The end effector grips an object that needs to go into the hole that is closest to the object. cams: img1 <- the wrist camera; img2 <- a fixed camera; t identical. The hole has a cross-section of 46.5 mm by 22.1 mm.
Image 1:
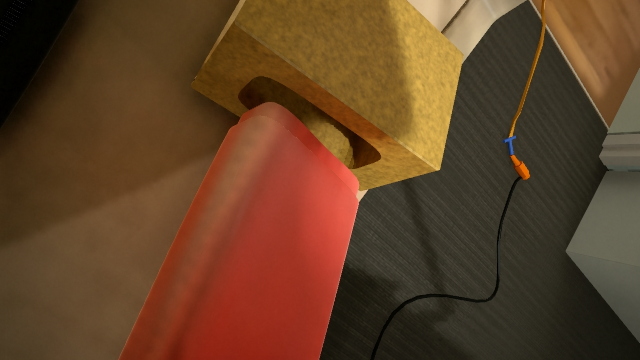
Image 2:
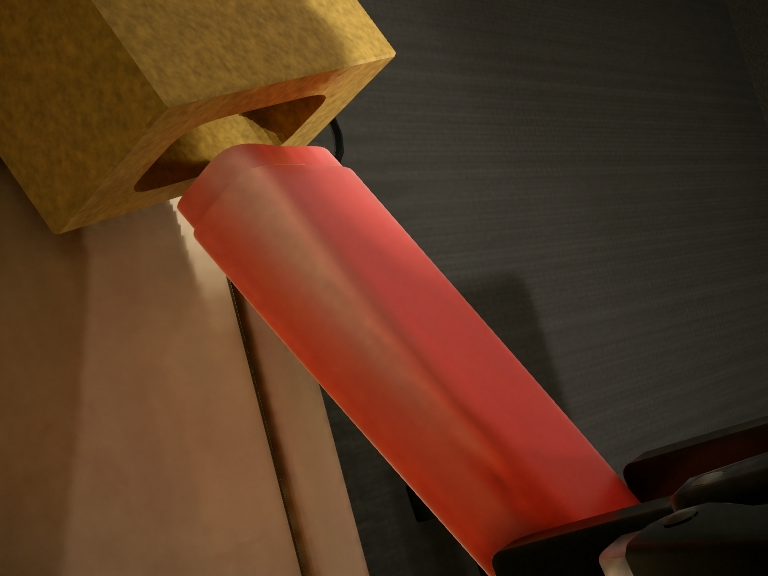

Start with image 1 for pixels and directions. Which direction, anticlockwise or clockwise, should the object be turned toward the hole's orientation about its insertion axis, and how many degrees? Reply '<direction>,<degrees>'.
anticlockwise,13

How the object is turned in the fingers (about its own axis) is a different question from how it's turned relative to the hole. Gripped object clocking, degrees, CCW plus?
-18°

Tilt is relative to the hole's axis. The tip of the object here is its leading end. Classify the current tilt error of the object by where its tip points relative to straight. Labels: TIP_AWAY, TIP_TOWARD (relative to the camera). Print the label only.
TIP_AWAY

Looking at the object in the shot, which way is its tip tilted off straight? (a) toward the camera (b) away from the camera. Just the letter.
b

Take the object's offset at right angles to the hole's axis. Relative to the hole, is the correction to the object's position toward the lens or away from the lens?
Toward the lens

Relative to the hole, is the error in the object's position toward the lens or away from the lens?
Away from the lens

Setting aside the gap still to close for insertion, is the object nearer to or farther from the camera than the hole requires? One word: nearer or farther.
farther
